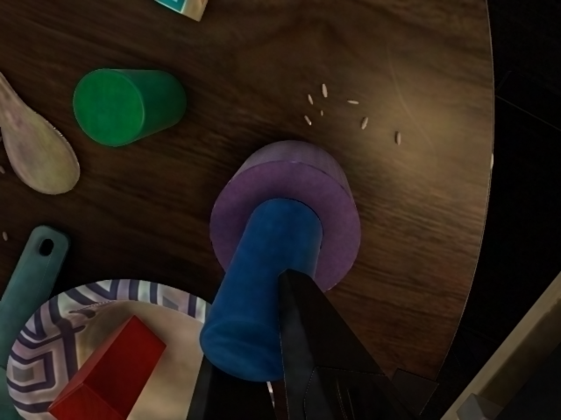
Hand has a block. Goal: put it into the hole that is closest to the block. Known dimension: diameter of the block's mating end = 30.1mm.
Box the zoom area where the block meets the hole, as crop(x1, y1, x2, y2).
crop(130, 100, 410, 380)
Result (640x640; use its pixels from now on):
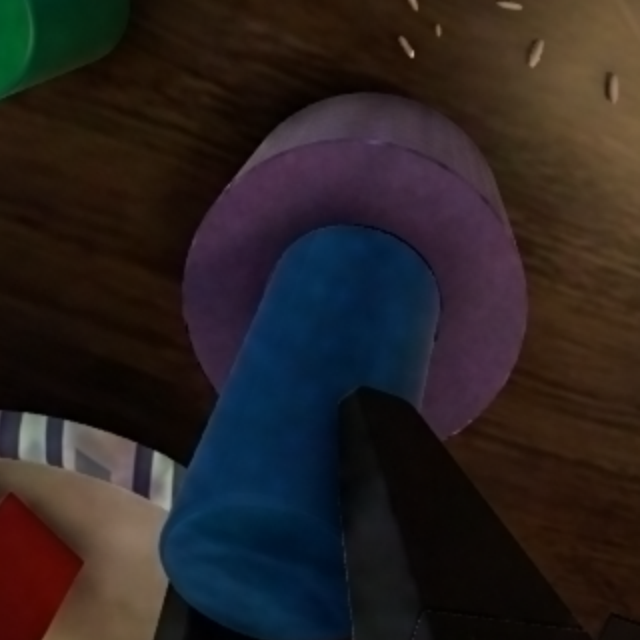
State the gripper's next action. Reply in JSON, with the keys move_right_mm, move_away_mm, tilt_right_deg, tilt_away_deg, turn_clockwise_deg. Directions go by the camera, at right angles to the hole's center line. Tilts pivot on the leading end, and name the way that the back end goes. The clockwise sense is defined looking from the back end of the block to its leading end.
{"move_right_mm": -0.2, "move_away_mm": 6.1, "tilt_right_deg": 4, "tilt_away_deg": -18, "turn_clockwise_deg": 0}
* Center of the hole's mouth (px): (352, 310)
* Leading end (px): (356, 292)
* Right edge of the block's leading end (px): (438, 311)
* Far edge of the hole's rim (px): (337, 390)
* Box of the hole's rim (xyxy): [263, 224, 442, 391]
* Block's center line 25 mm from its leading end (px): (327, 388)
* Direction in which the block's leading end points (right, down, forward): [0.19, -0.57, 0.80]
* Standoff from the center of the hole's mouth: 6.7 mm
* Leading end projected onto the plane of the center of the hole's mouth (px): (358, 280)
